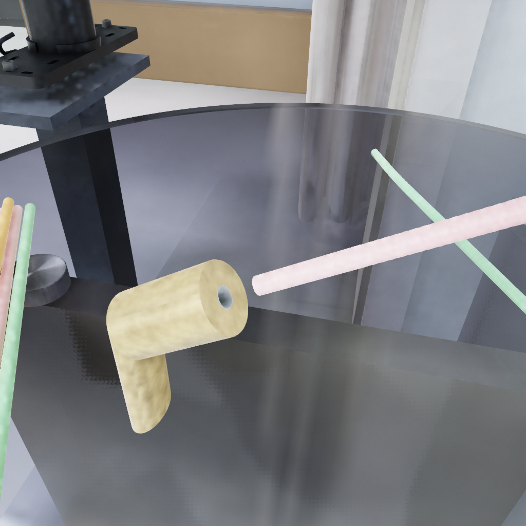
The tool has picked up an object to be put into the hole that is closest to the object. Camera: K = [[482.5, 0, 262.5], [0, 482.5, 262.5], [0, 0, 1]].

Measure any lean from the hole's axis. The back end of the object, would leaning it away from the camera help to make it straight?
No
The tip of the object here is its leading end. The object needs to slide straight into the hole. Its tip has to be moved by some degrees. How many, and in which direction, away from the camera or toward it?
3 degrees, away from the camera.
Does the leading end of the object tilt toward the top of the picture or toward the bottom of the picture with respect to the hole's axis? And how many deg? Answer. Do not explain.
up, 1°
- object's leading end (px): (257,285)
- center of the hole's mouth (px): (225,297)
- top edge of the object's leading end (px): (254,275)
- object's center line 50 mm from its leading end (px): (432,236)
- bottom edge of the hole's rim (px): (228,308)
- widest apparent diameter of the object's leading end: 20 px
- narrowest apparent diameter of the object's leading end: 10 px
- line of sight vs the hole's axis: 55°
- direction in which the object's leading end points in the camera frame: [-0.85, 0.26, 0.45]
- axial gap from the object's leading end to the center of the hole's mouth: 12.4 mm
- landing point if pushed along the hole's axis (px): (223,295)
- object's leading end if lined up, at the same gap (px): (258,287)
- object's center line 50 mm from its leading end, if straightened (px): (429,233)
